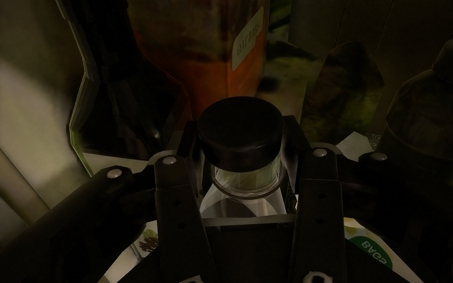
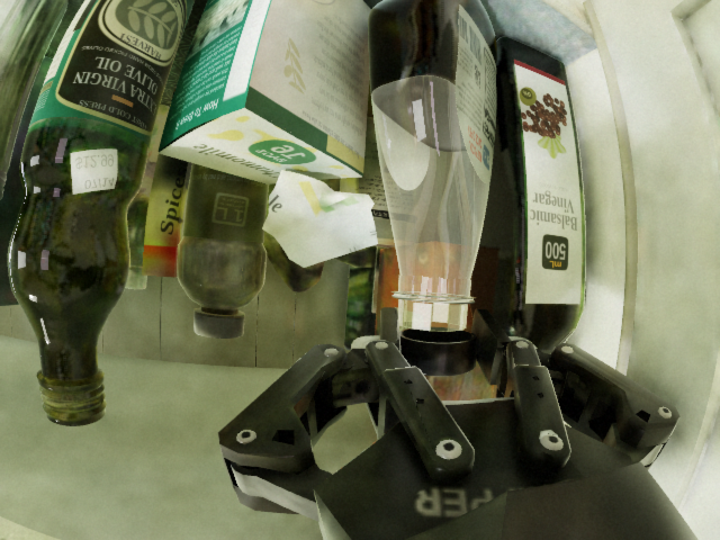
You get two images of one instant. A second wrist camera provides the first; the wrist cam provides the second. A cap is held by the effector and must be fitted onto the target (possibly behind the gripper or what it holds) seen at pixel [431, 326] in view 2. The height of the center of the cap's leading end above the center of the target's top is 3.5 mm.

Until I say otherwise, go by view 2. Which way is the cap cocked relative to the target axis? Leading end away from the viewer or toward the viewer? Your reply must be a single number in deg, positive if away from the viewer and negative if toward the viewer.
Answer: -3
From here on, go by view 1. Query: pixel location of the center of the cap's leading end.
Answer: (241, 144)
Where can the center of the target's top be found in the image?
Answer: (247, 148)
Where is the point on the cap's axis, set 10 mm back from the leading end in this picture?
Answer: (240, 128)
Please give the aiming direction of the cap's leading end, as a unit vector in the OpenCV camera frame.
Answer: [0.09, 0.74, 0.67]
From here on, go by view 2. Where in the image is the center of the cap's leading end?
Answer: (437, 333)
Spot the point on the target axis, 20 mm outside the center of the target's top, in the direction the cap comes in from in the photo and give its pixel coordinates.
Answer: (427, 366)
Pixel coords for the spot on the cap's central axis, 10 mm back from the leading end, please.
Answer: (436, 353)
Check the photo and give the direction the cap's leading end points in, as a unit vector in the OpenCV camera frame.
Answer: [0.01, -1.00, -0.03]
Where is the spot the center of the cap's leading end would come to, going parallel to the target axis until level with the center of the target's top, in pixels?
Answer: (438, 326)
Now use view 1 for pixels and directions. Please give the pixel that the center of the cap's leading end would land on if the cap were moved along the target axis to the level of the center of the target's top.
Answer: (241, 148)
